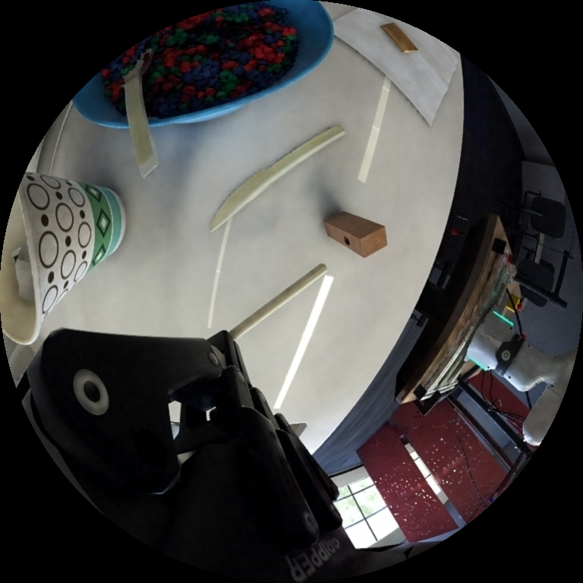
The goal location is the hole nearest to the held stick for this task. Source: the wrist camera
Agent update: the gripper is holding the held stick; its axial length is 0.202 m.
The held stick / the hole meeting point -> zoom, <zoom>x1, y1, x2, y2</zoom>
<zoom>280, 210, 380, 310</zoom>
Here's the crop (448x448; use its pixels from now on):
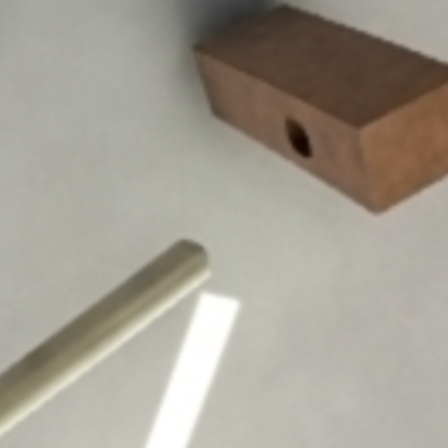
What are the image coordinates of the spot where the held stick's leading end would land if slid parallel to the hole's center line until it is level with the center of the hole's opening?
(337, 179)
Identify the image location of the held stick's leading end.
(197, 255)
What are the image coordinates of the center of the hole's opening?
(298, 138)
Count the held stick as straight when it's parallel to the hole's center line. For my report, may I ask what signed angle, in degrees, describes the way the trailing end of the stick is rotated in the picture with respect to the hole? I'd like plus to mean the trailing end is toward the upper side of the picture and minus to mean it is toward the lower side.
-7°
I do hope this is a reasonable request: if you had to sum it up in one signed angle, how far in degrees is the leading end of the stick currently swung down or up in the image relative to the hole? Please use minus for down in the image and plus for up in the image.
+7°
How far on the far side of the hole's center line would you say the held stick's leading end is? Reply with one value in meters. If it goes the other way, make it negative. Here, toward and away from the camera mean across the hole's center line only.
-0.0064
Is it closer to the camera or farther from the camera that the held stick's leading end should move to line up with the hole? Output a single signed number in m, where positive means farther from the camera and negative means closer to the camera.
0.0064
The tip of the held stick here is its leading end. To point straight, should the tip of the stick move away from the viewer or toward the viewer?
toward
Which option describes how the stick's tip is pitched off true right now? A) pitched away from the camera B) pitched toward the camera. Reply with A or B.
A
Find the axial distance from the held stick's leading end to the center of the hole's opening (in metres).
0.0272 m
